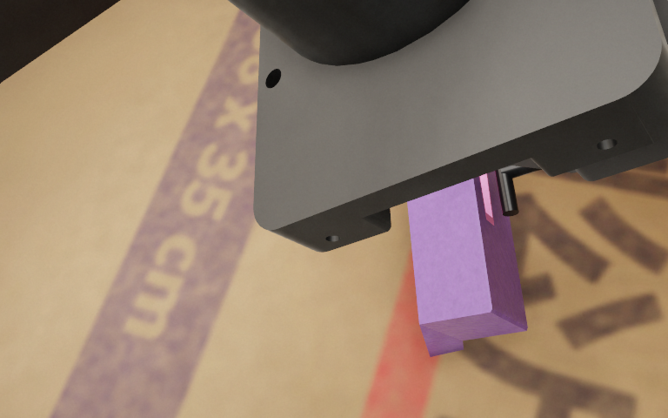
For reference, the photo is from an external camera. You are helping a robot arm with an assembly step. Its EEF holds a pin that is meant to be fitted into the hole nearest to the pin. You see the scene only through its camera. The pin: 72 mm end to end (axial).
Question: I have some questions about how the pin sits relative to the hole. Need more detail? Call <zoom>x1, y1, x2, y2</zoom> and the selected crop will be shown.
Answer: <zoom>410, 60, 590, 240</zoom>
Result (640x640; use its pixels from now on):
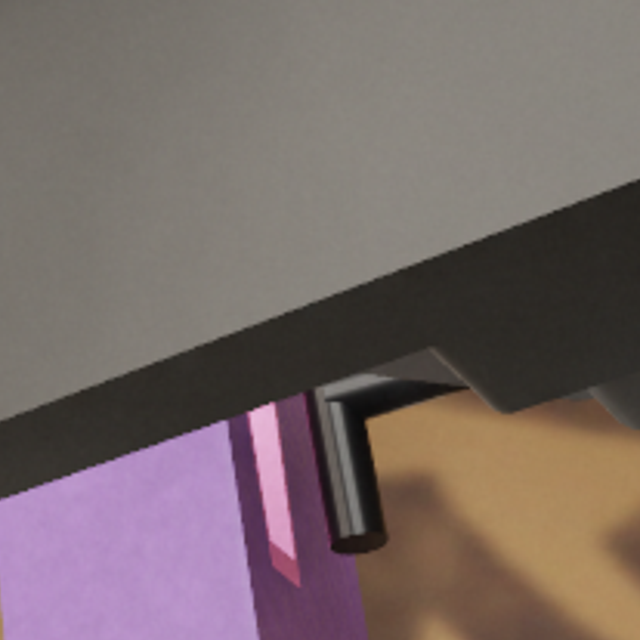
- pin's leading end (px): [303, 400]
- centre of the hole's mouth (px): [258, 392]
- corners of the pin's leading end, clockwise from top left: [270, 248], [285, 268], [338, 558], [323, 542]
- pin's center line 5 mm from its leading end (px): [361, 384]
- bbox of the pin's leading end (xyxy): [270, 248, 338, 558]
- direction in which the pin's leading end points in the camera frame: [-0.86, 0.25, 0.45]
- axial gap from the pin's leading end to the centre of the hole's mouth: 3.2 mm
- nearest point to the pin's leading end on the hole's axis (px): [294, 382]
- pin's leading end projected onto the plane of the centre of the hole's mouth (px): [268, 410]

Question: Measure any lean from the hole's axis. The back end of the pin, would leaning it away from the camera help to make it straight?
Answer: No

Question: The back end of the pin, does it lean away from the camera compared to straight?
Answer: Yes

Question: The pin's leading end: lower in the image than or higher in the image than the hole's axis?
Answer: lower

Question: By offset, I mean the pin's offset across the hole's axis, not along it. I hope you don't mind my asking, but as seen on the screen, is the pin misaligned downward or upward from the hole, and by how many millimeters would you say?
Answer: Downward, 1.7 mm
